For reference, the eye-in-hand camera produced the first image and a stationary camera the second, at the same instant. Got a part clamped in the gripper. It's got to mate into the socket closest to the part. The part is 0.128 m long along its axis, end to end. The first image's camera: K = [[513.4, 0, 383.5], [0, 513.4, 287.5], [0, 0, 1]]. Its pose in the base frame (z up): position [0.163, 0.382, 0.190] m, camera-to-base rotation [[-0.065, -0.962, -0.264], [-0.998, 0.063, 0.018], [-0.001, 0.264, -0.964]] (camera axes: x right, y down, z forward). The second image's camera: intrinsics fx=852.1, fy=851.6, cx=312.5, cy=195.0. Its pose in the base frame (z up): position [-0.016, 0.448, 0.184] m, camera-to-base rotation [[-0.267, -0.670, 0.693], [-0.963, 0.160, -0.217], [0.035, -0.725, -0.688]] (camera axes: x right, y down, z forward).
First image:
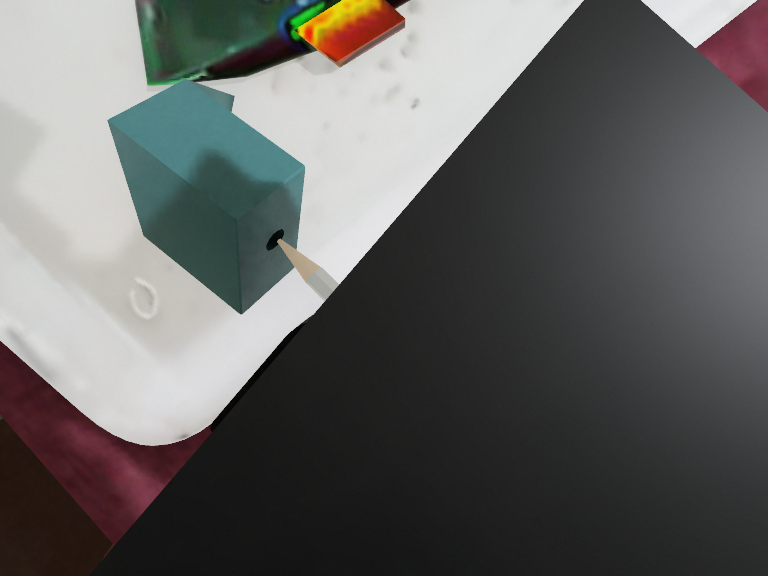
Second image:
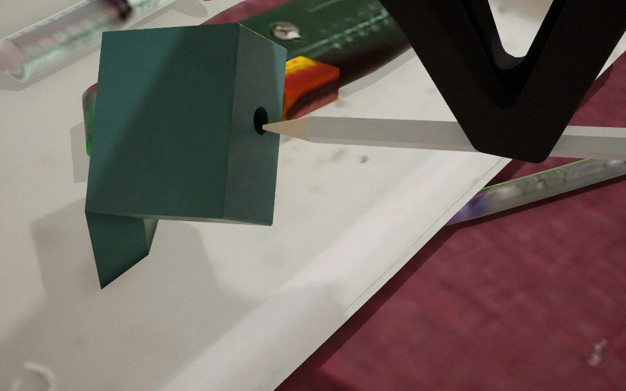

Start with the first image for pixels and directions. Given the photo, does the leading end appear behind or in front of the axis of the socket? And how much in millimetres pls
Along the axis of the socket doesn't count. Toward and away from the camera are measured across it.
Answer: Behind, 2 mm

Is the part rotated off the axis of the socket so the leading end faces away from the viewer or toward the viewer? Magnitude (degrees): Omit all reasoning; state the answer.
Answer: 0°

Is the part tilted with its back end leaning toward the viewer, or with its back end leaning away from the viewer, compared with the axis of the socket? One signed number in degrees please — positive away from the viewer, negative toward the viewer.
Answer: 0

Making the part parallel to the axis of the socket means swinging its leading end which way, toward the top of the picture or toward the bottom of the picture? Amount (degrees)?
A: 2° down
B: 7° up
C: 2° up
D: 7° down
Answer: D

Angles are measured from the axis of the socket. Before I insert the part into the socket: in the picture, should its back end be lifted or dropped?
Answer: Lifted

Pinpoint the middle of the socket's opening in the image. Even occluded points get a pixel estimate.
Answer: (275, 239)

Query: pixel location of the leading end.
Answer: (278, 240)

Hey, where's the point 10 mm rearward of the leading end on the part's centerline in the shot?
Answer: (304, 265)

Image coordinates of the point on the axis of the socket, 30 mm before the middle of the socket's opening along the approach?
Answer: (363, 307)

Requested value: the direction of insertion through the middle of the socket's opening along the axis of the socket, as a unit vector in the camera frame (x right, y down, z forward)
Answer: [-0.79, -0.59, 0.17]

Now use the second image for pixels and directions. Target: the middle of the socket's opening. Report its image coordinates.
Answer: (261, 120)

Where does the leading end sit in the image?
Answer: (263, 127)

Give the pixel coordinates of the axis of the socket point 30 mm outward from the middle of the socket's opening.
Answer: (375, 120)

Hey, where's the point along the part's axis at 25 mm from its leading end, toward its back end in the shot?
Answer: (352, 131)

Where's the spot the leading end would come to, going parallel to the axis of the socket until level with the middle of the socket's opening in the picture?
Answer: (263, 127)

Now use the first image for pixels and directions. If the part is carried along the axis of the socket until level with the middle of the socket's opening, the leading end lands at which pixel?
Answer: (278, 240)
